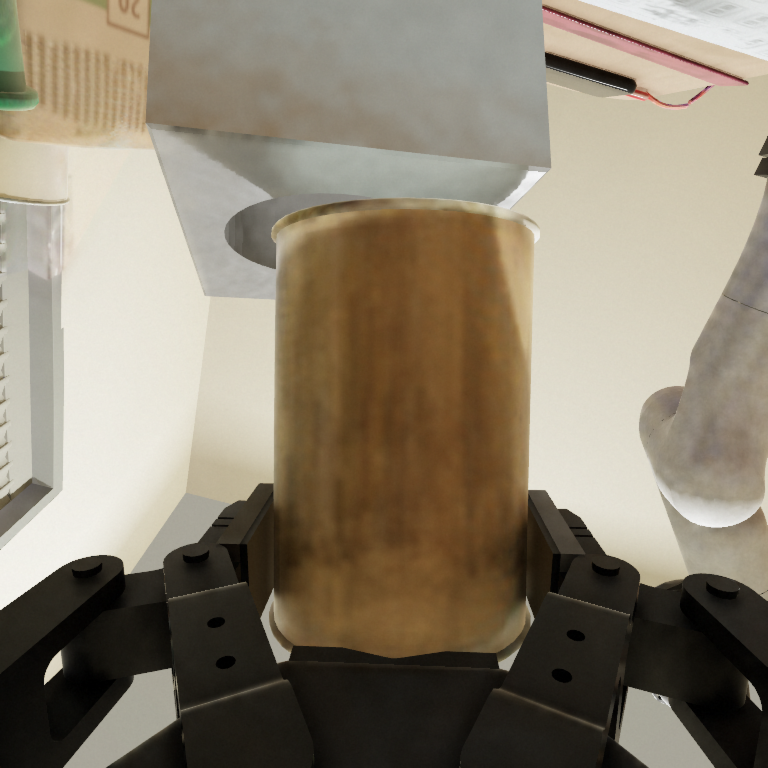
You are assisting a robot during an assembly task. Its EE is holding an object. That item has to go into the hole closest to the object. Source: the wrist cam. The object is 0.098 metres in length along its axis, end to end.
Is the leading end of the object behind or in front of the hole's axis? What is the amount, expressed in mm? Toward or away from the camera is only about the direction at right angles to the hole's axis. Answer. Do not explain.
In front, 35.0 mm
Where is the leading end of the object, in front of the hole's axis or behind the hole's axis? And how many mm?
In front, 35.0 mm
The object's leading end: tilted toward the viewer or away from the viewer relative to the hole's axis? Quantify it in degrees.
Toward, 10.3°
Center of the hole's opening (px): [333, 242]
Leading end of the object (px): [404, 234]
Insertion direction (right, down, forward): [-0.01, -0.99, 0.14]
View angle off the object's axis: 77.2°
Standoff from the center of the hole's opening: 12.0 mm
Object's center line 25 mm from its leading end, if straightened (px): [406, 330]
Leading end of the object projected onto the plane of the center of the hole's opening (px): [403, 189]
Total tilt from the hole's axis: 10.3°
